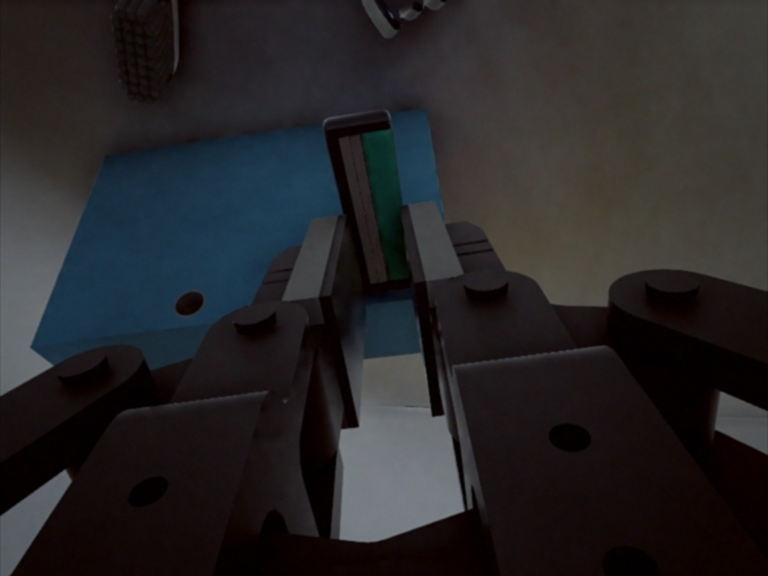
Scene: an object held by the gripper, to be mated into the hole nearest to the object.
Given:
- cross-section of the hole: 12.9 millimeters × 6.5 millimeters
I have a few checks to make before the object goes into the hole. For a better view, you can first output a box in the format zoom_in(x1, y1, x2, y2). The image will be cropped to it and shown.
zoom_in(230, 60, 490, 320)
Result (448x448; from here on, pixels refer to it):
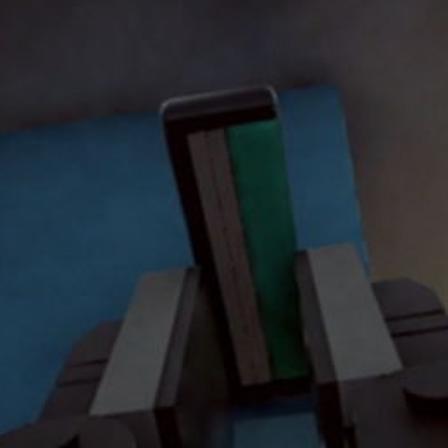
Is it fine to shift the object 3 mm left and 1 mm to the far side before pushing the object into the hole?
No. That move goes the wrong way. Tilt the object's back end 8 degrees to the near side, pivoting on its leading end. Move the object 3 mm right and 1 mm to the far side. Then push it straight in.
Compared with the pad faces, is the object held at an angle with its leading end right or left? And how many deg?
0 degrees
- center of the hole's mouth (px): x=289, y=374
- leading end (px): x=270, y=382
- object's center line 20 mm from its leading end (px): x=246, y=255
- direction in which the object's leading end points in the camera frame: [0.14, 0.69, 0.71]
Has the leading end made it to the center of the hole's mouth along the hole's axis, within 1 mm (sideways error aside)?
yes
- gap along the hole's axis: 1 mm
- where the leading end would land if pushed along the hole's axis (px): x=271, y=387
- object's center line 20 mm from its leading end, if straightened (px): x=246, y=271
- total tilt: 8 degrees
